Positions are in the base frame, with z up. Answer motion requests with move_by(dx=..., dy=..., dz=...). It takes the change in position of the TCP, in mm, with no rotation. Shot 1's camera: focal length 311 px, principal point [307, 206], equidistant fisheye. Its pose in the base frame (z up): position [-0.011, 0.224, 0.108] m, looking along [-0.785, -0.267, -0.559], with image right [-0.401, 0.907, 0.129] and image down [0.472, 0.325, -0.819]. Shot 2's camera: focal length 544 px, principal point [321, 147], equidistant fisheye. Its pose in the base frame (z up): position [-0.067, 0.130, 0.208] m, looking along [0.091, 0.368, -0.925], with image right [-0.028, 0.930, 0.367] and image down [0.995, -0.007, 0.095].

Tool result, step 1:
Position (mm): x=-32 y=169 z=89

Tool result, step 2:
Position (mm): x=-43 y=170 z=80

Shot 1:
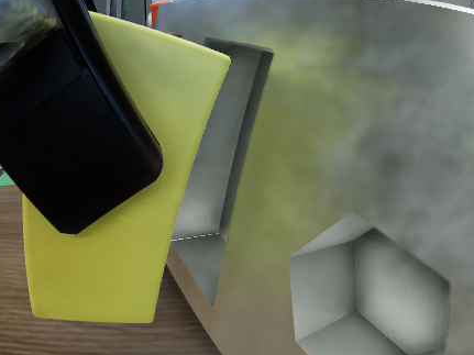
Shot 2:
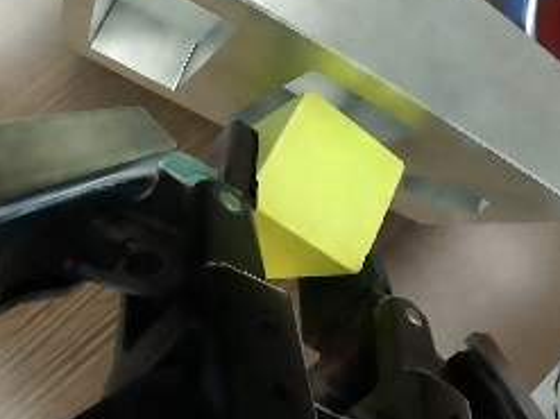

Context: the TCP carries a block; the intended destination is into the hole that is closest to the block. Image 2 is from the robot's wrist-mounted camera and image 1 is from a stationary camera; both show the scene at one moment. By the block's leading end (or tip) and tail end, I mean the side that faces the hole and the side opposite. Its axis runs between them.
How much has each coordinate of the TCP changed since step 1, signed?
x=-11 y=1 z=-9
